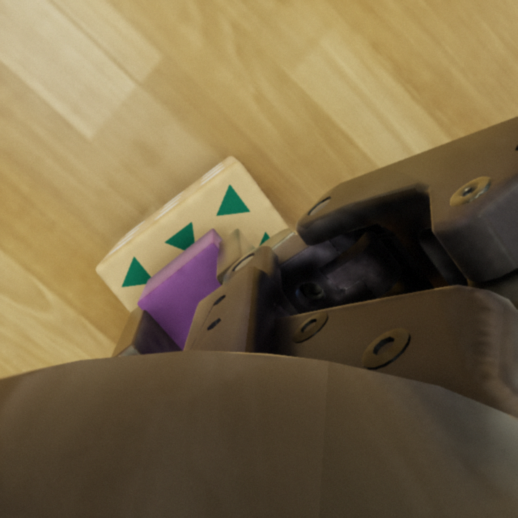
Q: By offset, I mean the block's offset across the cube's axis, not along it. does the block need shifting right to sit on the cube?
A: yes

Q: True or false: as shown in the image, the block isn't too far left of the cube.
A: False

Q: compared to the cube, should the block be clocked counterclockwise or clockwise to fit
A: clockwise
